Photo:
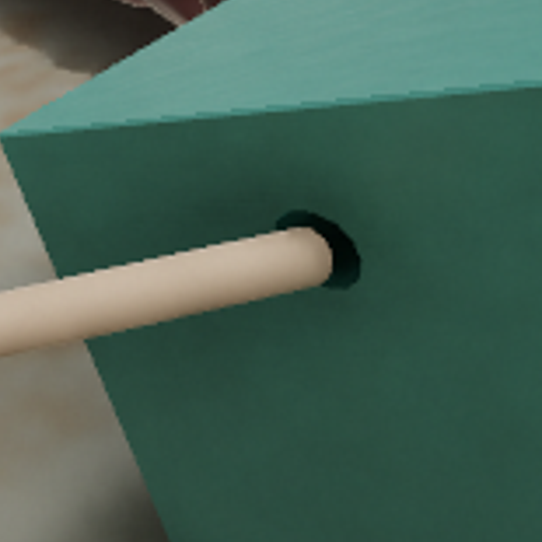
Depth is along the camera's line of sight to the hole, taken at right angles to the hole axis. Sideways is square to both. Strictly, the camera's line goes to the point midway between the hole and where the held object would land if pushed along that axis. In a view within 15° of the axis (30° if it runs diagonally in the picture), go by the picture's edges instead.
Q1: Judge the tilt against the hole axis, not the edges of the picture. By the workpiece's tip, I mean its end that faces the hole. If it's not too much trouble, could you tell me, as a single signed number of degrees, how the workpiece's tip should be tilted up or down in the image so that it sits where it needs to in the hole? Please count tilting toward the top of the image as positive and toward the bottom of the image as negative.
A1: +17°

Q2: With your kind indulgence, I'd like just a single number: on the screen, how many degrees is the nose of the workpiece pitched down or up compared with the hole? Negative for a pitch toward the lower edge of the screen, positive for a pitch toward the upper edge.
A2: -17°

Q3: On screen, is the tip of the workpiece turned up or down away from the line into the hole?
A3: down

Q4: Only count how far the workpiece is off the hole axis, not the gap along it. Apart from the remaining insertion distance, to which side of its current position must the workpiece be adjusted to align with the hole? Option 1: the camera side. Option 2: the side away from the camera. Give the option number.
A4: 2

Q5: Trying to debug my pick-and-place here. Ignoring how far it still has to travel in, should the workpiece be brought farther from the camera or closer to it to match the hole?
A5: Farther
